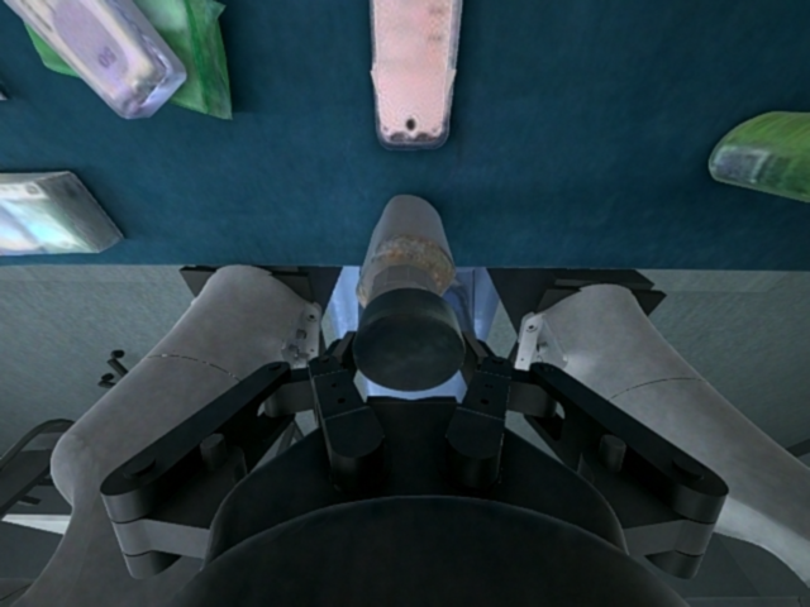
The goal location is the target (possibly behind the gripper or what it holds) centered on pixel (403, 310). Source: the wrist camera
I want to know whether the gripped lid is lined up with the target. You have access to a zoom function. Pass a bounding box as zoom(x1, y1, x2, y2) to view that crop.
zoom(320, 200, 530, 410)
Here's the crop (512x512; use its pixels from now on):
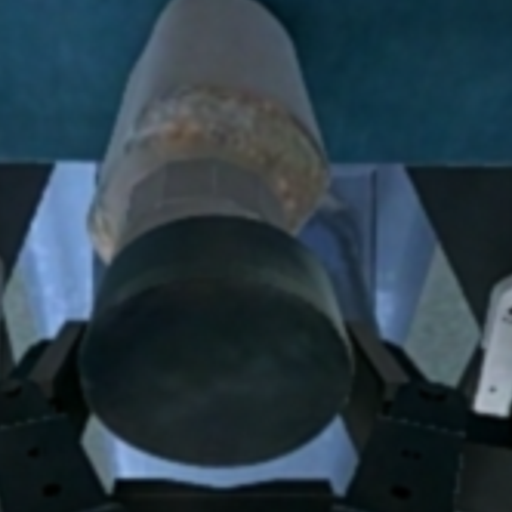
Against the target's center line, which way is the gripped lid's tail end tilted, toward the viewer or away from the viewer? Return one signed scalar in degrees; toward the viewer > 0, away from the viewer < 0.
4.4
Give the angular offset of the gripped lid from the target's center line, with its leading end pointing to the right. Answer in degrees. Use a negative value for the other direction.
-0.4
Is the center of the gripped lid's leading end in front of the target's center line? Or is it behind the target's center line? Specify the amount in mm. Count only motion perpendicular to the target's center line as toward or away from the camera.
10.2 mm in front
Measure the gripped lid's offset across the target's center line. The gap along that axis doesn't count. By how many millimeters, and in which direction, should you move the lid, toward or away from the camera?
10.2 mm away from the camera
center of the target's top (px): [202, 269]
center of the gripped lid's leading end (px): [215, 315]
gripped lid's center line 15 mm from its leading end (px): [216, 357]
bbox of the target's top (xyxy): [113, 195, 290, 331]
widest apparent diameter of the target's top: 178 px
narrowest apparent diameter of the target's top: 136 px
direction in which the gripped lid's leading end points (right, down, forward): [0.01, -0.57, 0.82]
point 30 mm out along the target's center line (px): [199, 342]
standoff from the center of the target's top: 30.0 mm
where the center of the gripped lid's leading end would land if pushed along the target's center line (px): [215, 243]
